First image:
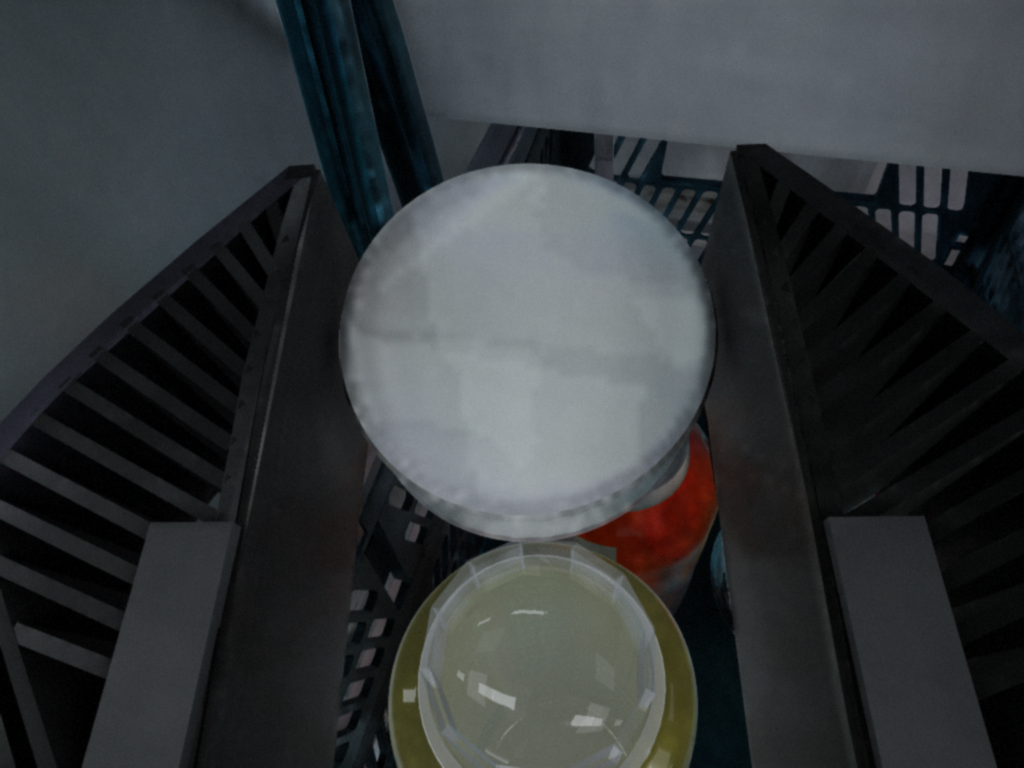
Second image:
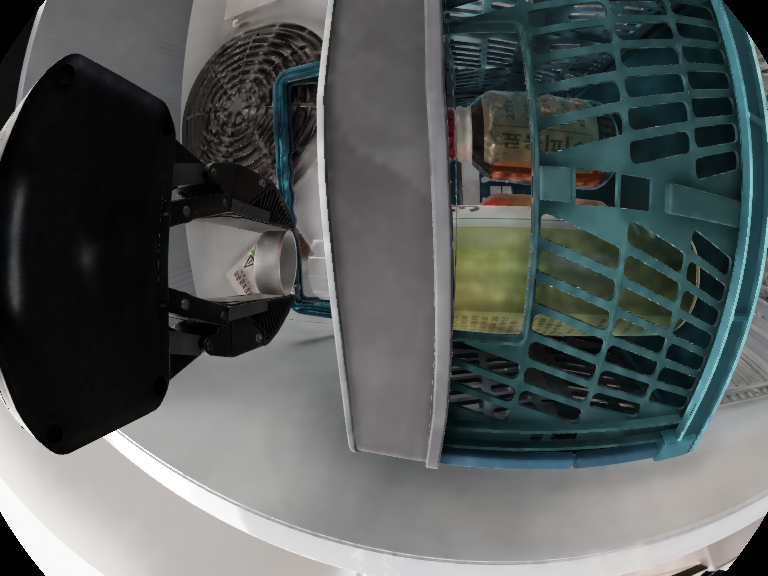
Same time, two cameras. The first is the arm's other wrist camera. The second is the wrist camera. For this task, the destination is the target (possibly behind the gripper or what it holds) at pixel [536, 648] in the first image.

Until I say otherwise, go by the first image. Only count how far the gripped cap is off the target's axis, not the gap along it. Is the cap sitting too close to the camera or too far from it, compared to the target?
Too far
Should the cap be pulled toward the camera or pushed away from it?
pulled
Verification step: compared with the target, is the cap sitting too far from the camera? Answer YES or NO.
YES
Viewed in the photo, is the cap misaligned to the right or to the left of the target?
Right
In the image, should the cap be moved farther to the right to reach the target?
No
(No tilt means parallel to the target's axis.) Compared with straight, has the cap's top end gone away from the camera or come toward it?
Toward
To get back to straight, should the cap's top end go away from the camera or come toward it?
Away
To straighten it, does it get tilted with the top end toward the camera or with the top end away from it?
Top away
